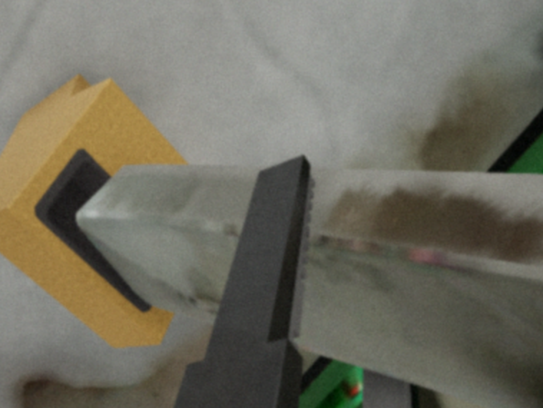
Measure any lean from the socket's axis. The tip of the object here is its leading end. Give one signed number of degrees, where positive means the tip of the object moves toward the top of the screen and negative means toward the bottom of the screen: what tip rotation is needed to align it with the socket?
-12
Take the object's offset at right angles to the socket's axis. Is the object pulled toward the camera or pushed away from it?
pulled
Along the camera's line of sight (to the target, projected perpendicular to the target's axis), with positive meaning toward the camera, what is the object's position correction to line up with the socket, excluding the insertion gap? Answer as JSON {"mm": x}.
{"mm": -2.6}
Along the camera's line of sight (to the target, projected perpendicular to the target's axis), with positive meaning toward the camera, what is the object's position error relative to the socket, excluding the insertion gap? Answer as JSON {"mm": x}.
{"mm": 2.6}
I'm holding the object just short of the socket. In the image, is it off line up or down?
down
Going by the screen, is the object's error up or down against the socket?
The error is down on the screen.
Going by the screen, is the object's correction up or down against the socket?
The correction is up on the screen.
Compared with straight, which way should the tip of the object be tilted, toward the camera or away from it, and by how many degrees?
Toward the camera, 9°
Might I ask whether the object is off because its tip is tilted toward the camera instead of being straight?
No
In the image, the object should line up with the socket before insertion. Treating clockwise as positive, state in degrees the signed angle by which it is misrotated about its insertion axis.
+5°
